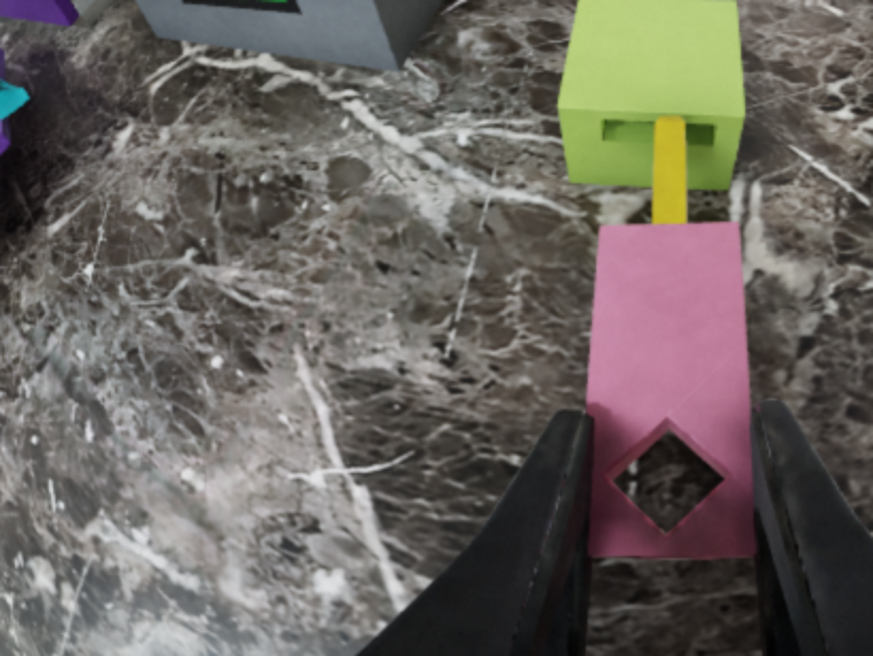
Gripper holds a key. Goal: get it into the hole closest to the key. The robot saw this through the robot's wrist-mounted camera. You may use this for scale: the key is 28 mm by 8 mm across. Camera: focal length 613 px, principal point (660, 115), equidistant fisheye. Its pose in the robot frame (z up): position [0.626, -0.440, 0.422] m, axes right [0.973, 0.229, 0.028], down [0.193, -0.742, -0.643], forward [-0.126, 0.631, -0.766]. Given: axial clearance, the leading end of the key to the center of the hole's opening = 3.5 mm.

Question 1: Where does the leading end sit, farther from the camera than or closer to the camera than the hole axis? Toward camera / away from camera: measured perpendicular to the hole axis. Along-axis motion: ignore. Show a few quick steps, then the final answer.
Leading end at (670, 122), hole at (658, 133)
Gap along the axis ≈ 3.5 mm
Pushed straight in, it lands at (670, 111)
Its miss has a component of 22.6 px closer to the camera
Scale that way ≈ 2.58 px/mm
Offset = 22.6 / 2.58 = 8.8 mm
=> Closer
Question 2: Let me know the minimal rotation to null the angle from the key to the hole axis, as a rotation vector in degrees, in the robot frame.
[3, 1, -1]
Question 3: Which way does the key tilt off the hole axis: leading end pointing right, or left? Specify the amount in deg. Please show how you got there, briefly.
Leading end at (670, 122)
50 mm back along its center line: (669, 317)
If it were straight, that would be at (663, 323)
The difference has a component of 5.9 px right
At about 5.26 px/mm, that's 5.9 / 5.26 = 1.1 mm
Its back end leans asin(1.1 / 50) = 1° that way, so its leading end points left
=> Left, 1°
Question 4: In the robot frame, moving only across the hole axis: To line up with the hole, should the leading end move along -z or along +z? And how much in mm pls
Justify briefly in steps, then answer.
Move right ≈ -2.8 mm, along [0.98, 0.19, 0.01]
Move farther from the camera ≈ 8.8 mm, along [0.01, 0.00, -1.00]
z: -2.8 × 0.01 + 8.8 × -1.0 = -8.8 mm
=> -z, 8.8 mm
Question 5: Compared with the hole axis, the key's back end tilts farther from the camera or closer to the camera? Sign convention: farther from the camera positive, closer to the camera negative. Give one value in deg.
-3
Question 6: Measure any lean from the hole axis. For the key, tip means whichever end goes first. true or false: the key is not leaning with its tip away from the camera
false
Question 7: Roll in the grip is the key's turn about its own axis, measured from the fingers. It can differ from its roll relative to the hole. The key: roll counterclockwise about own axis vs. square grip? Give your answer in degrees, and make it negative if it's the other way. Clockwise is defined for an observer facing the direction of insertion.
2
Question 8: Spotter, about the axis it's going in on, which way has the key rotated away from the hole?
Counterclockwise
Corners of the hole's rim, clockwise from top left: (600, 119), (717, 124), (713, 146), (602, 141)
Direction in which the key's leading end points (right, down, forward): [0.01, -0.73, 0.69]
